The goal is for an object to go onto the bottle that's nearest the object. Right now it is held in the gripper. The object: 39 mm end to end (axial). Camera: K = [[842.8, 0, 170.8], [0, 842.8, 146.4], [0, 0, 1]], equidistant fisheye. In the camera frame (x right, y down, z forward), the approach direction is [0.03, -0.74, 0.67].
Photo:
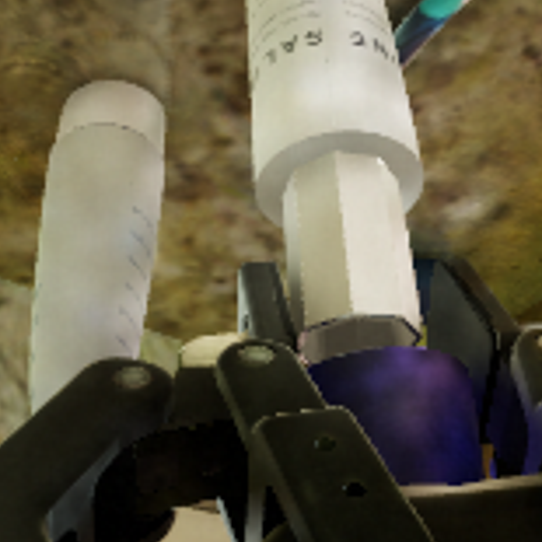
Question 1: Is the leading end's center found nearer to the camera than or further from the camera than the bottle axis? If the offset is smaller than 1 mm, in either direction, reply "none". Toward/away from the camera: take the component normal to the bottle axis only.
Further
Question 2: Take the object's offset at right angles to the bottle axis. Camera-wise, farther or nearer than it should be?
Farther
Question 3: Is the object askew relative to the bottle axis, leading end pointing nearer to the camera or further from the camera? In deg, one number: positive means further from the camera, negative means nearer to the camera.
0
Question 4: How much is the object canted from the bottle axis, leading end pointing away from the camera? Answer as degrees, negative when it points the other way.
0
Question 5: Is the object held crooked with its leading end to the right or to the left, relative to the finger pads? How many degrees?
1° right
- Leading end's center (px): [374, 392]
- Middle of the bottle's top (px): [357, 345]
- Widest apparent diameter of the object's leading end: 194 px
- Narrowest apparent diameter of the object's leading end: 82 px
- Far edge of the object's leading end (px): [377, 429]
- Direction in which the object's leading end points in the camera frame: [0.02, -0.73, 0.68]
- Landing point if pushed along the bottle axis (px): [370, 360]
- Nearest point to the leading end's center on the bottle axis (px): [361, 377]
